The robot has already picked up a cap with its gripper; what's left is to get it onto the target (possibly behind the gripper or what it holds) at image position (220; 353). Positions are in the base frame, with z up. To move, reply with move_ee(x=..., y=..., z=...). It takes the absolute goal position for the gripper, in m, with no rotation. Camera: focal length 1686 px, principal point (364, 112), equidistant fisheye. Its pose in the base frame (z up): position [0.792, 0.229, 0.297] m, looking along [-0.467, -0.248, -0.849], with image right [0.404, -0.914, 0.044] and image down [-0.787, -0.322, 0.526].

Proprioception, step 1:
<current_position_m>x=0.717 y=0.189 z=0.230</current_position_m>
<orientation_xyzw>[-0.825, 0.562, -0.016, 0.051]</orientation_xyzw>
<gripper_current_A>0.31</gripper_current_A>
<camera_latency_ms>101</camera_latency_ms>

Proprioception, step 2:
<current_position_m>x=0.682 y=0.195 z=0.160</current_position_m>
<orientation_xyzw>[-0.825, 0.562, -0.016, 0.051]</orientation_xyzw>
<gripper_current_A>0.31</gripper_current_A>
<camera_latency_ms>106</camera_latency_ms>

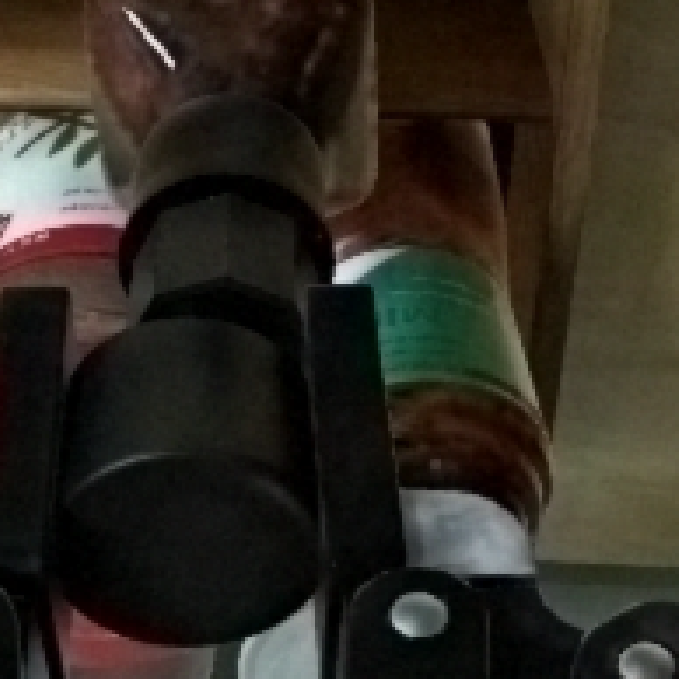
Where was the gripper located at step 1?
x=0.717 y=0.189 z=0.230
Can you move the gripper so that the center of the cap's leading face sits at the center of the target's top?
move_ee(x=0.679, y=0.191, z=0.145)
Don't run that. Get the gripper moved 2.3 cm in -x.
move_ee(x=0.659, y=0.195, z=0.160)
